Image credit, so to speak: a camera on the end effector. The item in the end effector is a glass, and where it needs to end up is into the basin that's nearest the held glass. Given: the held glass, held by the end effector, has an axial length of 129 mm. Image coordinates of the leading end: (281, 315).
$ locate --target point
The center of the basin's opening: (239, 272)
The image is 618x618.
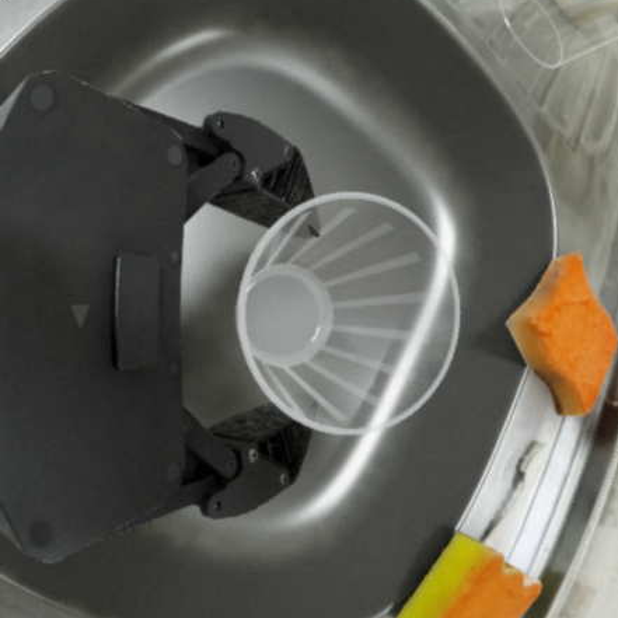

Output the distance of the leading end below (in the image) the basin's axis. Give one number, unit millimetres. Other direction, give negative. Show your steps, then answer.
Leading end at (281, 315), basin at (239, 272)
Gap along the axis ≈ 5.6 mm
Pushed straight in, it lands at (279, 315)
Its miss has a component of 43.4 px down in the image
Scale that way ≈ 1.53 px/mm
Offset = 43.4 / 1.53 = 28.4 mm
=> 28.4
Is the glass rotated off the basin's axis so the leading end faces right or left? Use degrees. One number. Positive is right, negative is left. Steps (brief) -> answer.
Leading end at (281, 315)
50 mm back along its center line: (302, 314)
If it were straight, that would be at (308, 313)
The difference has a component of 6.1 px left
At about 1.7 px/mm, that's 6.1 / 1.7 = 3.6 mm
Its tail end leans asin(3.6 / 50) = 4° that way, so its leading end points right
=> 4
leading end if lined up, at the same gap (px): (240, 271)
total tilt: 4°
